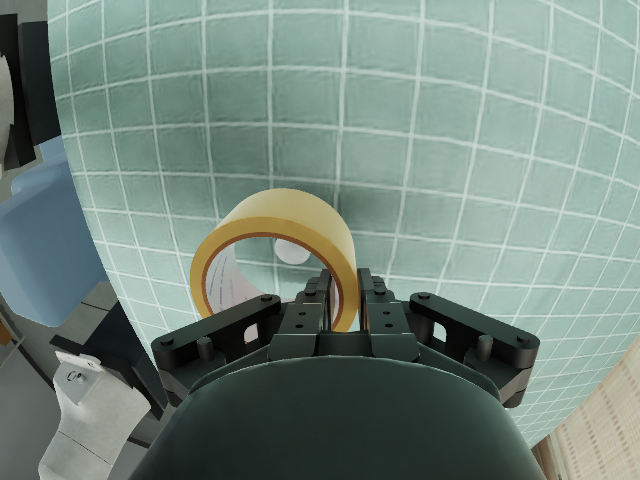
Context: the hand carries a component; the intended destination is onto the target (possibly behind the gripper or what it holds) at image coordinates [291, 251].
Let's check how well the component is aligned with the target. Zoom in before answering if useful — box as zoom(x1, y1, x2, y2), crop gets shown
zoom(130, 190, 350, 410)
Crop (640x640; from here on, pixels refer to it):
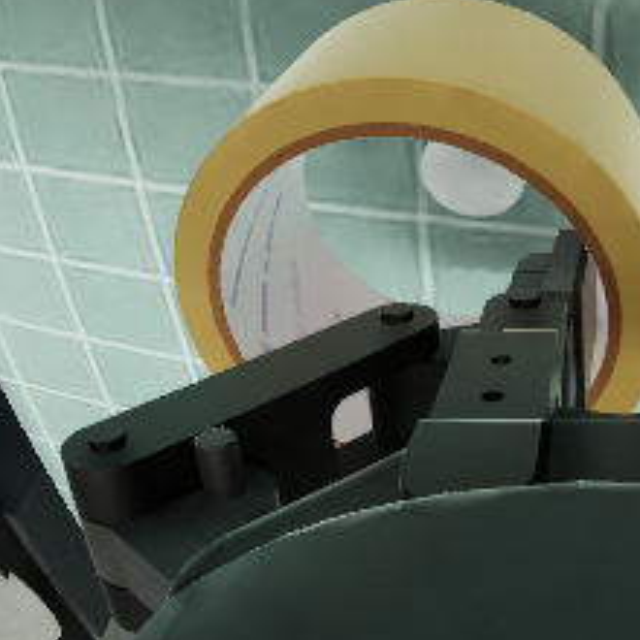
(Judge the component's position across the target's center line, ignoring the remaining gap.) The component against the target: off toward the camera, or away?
toward the camera
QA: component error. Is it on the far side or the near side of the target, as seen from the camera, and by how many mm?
Near side, 12 mm
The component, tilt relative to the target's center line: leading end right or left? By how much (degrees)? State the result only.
left, 1°
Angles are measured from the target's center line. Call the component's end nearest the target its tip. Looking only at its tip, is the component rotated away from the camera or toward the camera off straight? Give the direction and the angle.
Away from the camera, 8°
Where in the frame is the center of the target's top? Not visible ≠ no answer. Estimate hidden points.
[470, 177]
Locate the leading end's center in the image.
[452, 188]
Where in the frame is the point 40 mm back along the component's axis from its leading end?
[420, 279]
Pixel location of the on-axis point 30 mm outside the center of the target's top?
[446, 246]
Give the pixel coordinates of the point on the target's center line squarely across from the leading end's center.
[451, 231]
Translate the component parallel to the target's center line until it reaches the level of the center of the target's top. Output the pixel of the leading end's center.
[471, 137]
